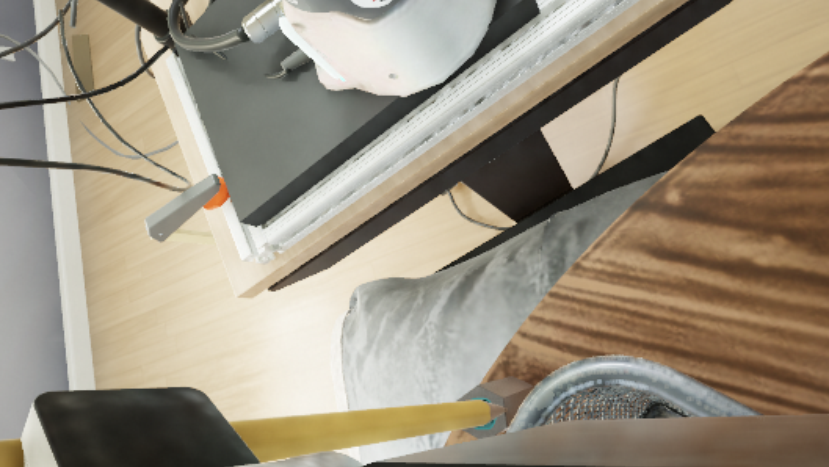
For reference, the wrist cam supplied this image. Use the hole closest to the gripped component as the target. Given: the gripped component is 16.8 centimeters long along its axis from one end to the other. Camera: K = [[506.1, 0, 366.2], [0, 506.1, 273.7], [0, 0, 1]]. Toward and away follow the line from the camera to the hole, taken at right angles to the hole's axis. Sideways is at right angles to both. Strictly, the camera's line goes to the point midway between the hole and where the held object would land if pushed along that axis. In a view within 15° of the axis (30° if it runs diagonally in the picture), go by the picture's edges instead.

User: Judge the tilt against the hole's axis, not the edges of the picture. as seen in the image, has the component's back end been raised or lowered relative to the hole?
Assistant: it's been raised.

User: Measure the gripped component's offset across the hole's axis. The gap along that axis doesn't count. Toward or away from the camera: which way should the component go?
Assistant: Away from the camera

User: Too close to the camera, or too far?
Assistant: Too close.

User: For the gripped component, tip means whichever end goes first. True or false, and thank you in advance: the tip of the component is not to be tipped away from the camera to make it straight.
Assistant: False

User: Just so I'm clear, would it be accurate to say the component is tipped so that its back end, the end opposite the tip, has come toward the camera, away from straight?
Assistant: No

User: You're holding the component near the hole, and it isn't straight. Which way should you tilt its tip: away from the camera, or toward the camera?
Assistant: away
